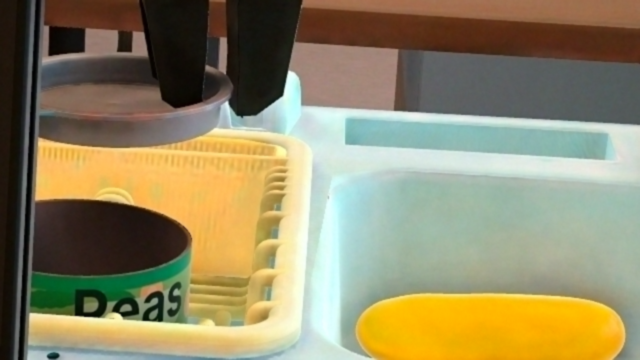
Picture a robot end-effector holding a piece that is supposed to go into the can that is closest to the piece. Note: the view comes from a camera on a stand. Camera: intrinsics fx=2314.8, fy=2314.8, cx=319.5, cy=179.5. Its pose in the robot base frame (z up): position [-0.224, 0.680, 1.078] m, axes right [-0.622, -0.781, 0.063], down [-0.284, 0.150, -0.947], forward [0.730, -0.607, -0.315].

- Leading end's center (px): (115, 117)
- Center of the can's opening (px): (78, 236)
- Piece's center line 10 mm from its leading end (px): (115, 82)
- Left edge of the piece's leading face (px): (9, 115)
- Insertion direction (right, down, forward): [-0.06, 0.95, 0.32]
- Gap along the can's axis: 32 mm
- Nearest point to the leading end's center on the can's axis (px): (81, 126)
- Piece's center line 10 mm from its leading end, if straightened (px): (116, 83)
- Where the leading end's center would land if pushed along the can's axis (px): (111, 225)
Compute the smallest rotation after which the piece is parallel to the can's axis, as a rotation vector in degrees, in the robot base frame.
[1, -1, 0]
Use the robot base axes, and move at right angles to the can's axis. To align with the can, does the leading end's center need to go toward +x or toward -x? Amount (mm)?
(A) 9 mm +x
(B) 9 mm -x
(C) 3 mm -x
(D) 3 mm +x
C
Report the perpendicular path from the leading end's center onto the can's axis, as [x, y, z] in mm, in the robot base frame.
[-3.4, 13.3, 0.0]
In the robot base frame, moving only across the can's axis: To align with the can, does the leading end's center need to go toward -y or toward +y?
+y
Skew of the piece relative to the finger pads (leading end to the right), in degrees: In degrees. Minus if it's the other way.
-1
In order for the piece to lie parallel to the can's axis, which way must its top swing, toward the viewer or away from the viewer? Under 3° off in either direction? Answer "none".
none
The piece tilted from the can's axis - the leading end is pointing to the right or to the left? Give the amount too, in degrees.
Right, 1°
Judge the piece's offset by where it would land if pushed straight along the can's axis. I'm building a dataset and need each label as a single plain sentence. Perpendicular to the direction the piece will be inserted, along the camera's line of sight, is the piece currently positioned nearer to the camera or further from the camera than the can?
It is positioned further from the camera.
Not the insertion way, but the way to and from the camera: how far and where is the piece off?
10 mm too far from the camera
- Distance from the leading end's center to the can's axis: 14 mm
